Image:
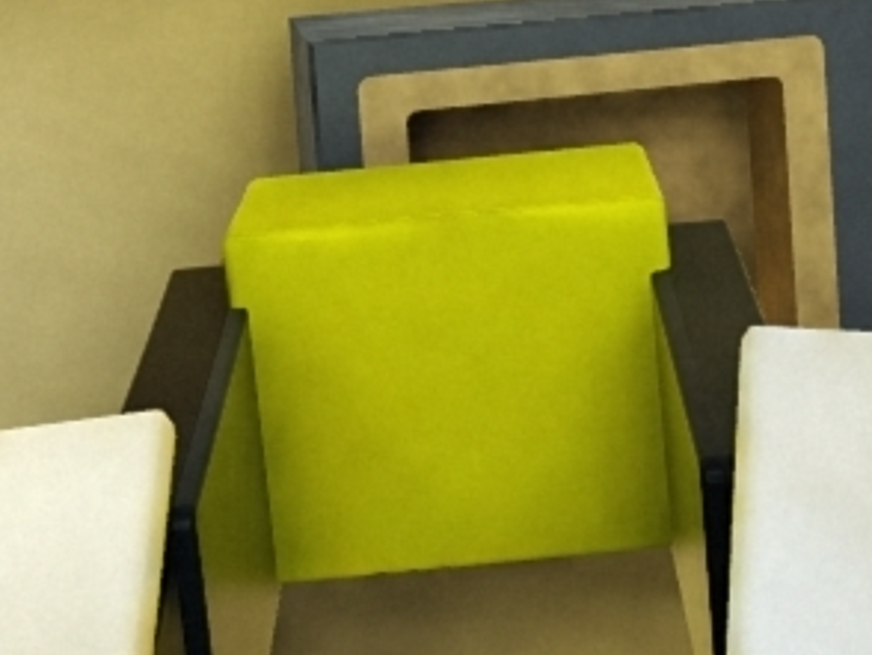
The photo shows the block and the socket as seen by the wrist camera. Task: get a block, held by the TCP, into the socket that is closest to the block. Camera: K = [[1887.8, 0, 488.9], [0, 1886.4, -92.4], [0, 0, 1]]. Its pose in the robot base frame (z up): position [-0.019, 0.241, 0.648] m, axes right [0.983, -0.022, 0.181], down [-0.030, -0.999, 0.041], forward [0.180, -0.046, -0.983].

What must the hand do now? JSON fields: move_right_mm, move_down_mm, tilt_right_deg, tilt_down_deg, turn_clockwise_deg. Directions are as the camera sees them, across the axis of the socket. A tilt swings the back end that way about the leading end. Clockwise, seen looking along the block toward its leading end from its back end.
{"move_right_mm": 13.1, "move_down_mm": -3.9, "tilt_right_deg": 10, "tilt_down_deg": -3, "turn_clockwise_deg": 2}

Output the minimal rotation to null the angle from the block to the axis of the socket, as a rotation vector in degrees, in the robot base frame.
[-3, 10, 0]

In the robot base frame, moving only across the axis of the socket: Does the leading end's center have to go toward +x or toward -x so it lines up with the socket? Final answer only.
+x
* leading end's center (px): (460, 317)
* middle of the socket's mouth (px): (608, 251)
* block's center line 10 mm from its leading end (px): (460, 359)
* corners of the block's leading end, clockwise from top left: (247, 177), (642, 139), (670, 454), (282, 491)
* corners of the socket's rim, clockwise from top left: (405, 111), (782, 75), (801, 385), (428, 433)
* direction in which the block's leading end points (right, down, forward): [-0.01, -0.10, 0.99]
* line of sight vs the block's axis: 18°
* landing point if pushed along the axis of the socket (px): (452, 304)
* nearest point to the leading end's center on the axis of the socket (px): (620, 262)
